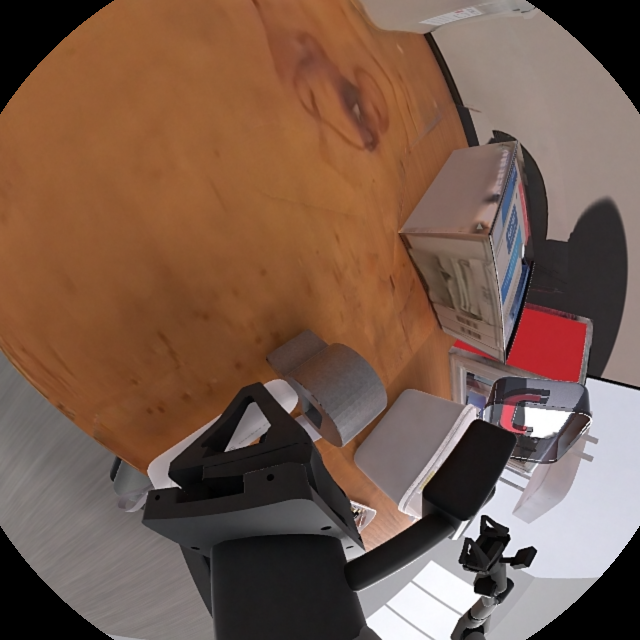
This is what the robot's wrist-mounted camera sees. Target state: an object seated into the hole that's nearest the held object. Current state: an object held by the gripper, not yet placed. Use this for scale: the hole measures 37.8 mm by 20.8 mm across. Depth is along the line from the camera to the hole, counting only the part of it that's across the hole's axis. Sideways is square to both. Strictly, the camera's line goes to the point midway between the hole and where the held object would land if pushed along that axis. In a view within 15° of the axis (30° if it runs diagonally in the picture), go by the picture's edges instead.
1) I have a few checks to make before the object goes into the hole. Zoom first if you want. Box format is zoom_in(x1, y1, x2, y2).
zoom_in(170, 310, 320, 460)
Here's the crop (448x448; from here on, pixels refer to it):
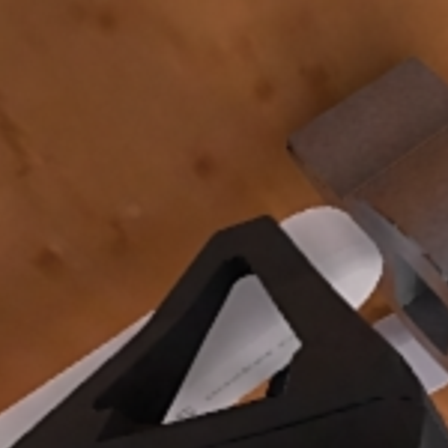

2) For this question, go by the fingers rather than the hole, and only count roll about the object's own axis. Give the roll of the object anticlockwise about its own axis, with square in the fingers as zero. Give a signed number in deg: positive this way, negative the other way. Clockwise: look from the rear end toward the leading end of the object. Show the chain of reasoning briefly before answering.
Across its leading end, its midline runs from (344, 214) to (387, 260)
Square in the fingers, that would run from (347, 224) to (384, 251)
So it's rolled about 29° clockwise
Final answer: -29

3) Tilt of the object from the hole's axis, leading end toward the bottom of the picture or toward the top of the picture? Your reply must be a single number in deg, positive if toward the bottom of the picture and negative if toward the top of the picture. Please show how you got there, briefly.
Leading end at (365, 237)
30 mm back along its center line: (262, 312)
If it were straight, that would be at (260, 310)
The difference has a component of 3.2 px toward the bottom of the picture
At about 4.44 px/mm, that's 3.2 / 4.44 = 0.7 mm
Its rear end leans asin(0.7 / 30) = 1° that way, so its leading end points toward the top of the picture
Final answer: -1

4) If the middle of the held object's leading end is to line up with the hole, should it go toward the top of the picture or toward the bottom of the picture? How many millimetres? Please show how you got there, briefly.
Leading end at (365, 237), hole at (422, 308)
Gap along the axis ≈ 1.3 mm
Pushed straight in, it lands at (369, 234)
Its miss has a component of 91.7 px toward the top of the picture
Scale that way ≈ 4.23 px/mm
Offset = 91.7 / 4.23 = 21.7 mm
Final answer: down, 21.7 mm

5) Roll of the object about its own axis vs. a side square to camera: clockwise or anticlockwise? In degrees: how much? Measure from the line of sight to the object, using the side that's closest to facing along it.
anticlockwise, 21°

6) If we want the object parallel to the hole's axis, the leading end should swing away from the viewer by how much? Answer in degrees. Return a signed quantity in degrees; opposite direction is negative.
-1

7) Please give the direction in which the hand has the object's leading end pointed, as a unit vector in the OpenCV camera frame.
[0.74, -0.49, 0.46]

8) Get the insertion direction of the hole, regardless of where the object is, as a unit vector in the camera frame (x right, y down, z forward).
[0.76, -0.48, 0.44]

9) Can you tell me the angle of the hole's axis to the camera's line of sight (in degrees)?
77°
